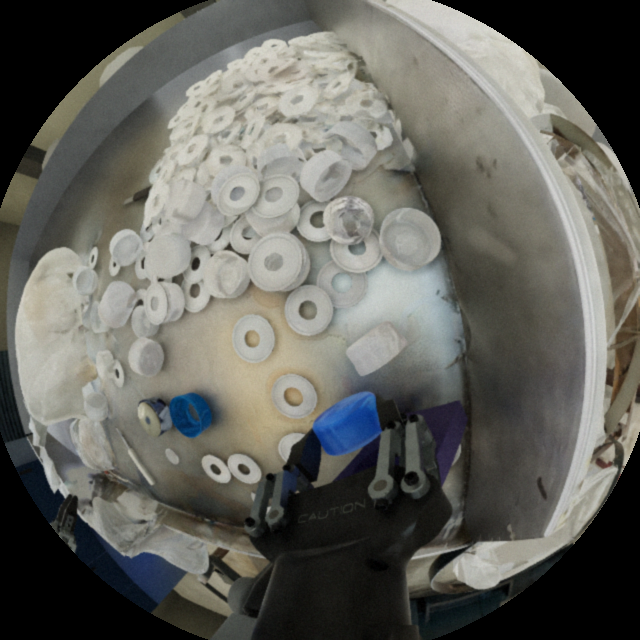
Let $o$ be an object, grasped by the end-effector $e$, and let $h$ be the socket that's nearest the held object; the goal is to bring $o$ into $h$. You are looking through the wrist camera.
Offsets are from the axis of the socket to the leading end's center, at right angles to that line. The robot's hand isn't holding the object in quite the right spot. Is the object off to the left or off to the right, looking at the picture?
It's off to the left.
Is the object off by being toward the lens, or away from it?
Away from the lens, 20.8 mm.
